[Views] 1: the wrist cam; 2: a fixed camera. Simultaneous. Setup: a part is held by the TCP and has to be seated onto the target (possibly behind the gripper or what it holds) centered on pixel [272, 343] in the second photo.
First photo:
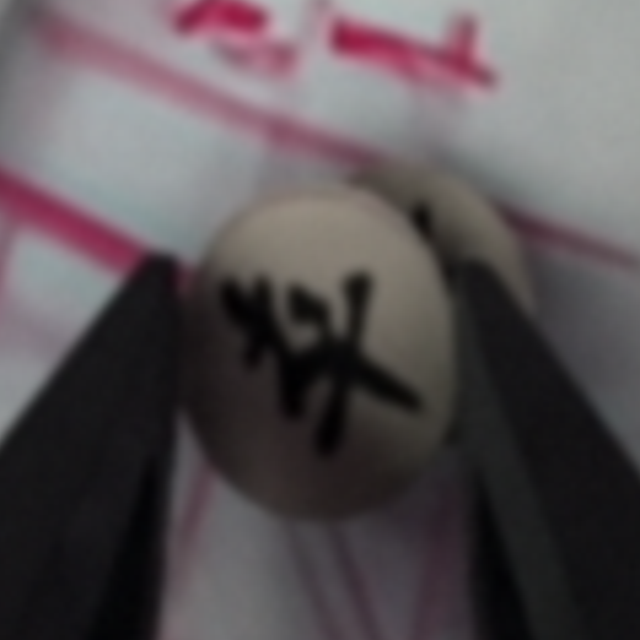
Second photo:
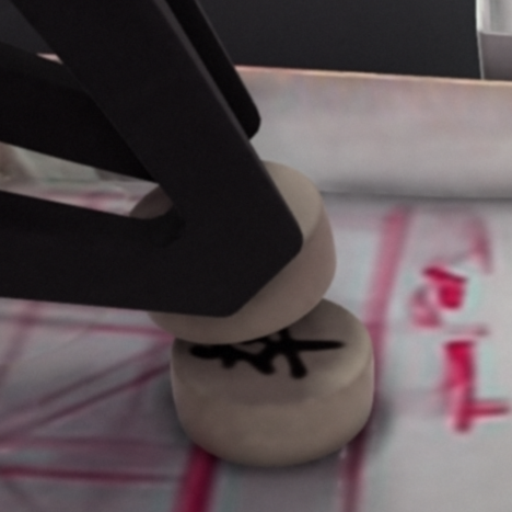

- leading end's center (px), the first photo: (317, 324)
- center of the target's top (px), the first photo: (405, 298)
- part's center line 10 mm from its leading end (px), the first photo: (316, 352)
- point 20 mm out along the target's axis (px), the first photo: (404, 300)
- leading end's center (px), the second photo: (241, 278)
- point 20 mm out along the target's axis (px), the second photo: (264, 212)
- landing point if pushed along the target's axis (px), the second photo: (243, 308)
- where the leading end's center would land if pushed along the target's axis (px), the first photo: (321, 323)
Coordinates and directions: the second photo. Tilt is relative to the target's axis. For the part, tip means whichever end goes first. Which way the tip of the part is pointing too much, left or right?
It points too much to the right.
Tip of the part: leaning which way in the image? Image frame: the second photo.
Right
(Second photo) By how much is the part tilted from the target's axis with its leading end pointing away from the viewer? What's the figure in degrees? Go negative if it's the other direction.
5
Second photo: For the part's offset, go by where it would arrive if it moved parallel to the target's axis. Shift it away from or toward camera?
Toward
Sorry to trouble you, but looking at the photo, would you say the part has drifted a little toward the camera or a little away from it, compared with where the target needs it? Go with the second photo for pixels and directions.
away
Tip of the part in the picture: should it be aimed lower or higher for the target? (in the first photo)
lower
